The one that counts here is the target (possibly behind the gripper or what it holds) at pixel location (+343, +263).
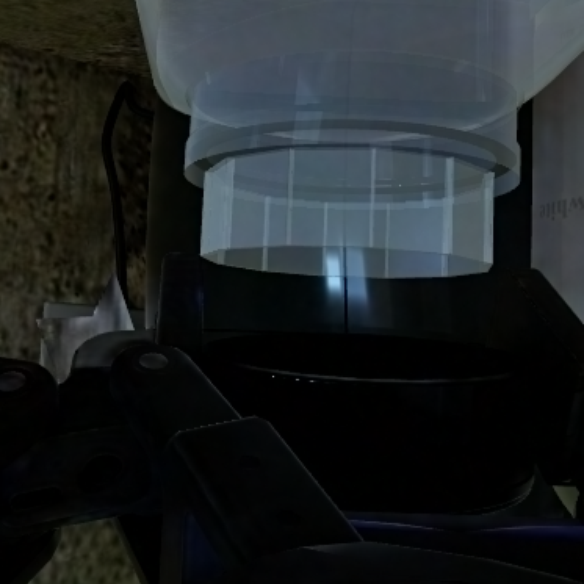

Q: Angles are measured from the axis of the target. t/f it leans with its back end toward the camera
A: false
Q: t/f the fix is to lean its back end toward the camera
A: true
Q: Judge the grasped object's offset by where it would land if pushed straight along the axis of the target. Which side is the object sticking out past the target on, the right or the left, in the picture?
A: right
